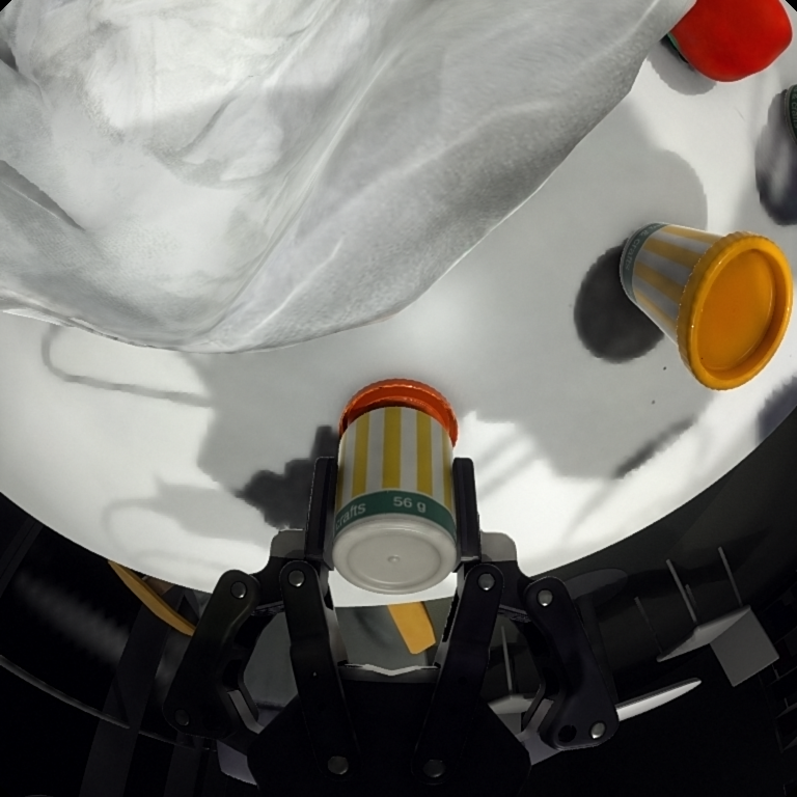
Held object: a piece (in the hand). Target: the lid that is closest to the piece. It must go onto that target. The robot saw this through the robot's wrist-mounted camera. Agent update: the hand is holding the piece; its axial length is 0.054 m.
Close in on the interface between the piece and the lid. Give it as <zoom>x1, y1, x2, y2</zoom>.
<zoom>210, 280, 540, 610</zoom>
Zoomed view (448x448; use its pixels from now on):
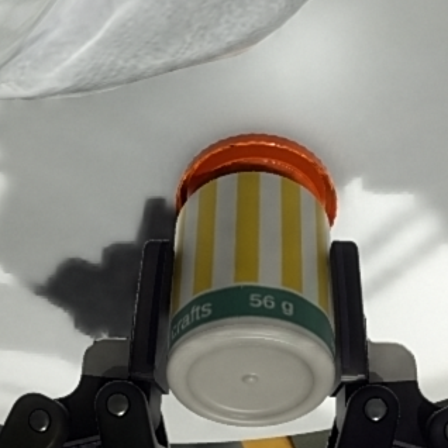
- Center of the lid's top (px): (256, 213)
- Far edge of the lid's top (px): (254, 261)
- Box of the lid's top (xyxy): [189, 157, 322, 261]
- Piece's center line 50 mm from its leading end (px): (250, 371)
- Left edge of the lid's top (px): (189, 212)
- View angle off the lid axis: 39°
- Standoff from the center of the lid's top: 11 mm
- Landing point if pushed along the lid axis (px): (253, 214)

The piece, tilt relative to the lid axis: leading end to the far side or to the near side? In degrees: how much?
Far side, 4°

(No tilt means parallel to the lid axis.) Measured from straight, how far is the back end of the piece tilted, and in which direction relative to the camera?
4°, toward the camera
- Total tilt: 4°
